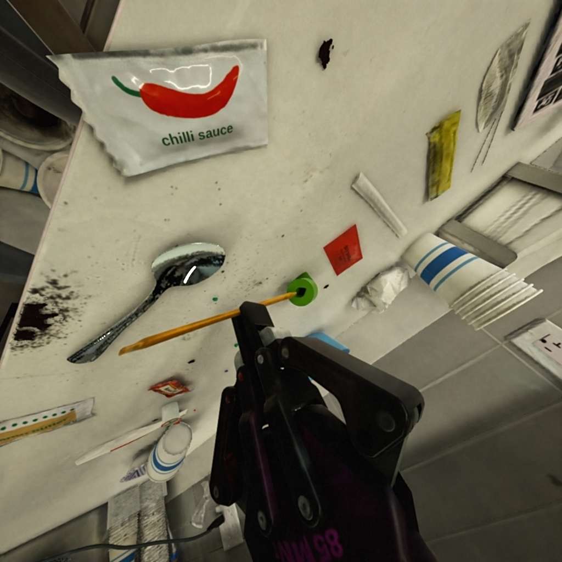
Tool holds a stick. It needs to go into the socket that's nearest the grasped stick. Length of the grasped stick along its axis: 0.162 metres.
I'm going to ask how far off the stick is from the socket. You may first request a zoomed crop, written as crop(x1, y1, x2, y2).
crop(240, 250, 340, 350)
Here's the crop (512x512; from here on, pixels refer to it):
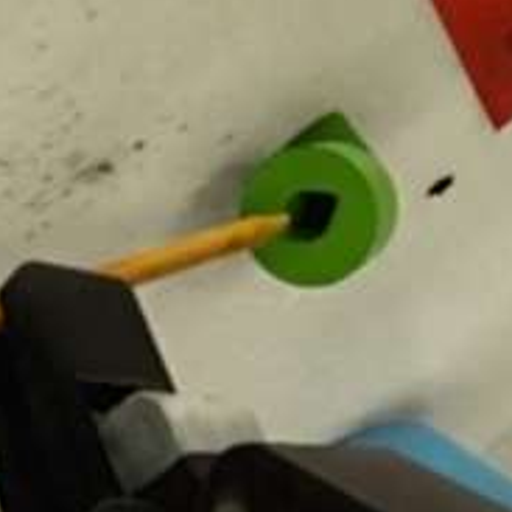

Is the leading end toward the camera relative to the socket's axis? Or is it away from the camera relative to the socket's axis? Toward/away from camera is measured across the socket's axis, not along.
away

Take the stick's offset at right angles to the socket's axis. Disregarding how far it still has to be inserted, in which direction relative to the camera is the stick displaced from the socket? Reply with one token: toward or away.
away

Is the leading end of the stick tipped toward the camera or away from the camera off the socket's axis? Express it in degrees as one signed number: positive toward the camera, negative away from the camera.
10

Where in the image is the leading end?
[273, 225]

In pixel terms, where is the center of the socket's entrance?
[306, 216]

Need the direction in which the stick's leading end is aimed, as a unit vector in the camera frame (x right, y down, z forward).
[0.48, -0.08, 0.87]

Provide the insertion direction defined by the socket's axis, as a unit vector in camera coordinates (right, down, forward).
[0.34, -0.03, 0.94]

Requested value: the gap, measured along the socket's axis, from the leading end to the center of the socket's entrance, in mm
11 mm

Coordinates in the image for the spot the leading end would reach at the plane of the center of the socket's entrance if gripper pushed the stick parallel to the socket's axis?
[286, 221]

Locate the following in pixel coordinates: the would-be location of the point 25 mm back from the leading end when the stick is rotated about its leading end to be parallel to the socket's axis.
[238, 237]

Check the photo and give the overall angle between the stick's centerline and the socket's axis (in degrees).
10 deg
